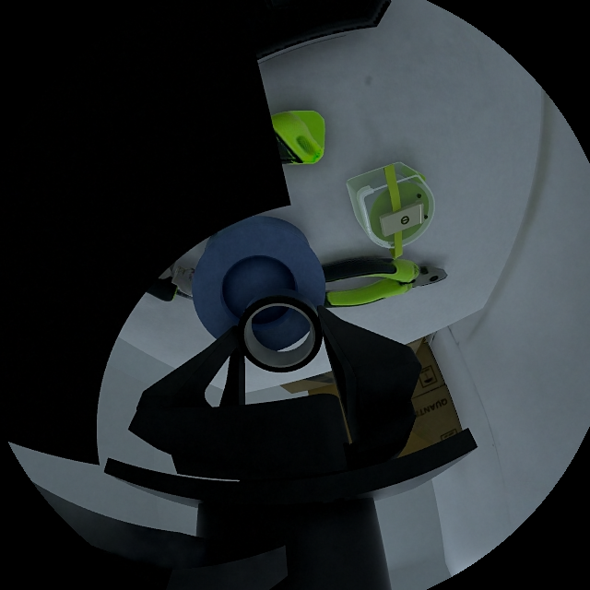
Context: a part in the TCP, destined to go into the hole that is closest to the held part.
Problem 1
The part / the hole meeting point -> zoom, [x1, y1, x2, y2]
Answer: [190, 250, 380, 440]
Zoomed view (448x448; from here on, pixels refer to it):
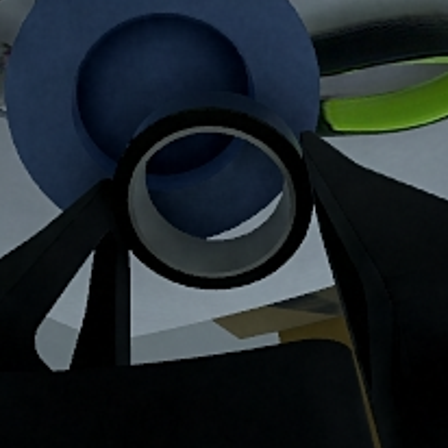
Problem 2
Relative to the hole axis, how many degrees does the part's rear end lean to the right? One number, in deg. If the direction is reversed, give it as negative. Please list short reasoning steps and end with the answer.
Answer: Leading end at (214, 179)
10 mm back along its center line: (212, 193)
If it were straight, that would be at (218, 194)
The difference has a component of 5.6 px to the left
At about 3.81 px/mm, that's 5.6 / 3.81 = 1.5 mm
Its rear end leans asin(1.5 / 10) = 9° that way, so its leading end points to the right
Answer: -9
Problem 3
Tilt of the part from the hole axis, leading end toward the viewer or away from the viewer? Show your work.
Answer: If it were straight, the part would be seen about 26° from end-on
It's seen about 23° from end-on
Its rear end leans 26 - 23 = 3° toward the viewer, so its leading end points away from the viewer
Answer: Away
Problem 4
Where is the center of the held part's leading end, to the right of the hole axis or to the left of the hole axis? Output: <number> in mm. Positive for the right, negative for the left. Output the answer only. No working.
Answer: +10.2
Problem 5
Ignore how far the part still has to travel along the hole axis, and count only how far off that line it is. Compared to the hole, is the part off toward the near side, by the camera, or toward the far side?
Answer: Toward the far side, 21.6 mm.
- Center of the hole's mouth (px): (163, 106)
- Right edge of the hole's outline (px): (254, 89)
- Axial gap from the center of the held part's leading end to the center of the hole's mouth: 6.5 mm
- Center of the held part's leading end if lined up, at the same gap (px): (163, 113)
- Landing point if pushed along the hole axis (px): (211, 169)
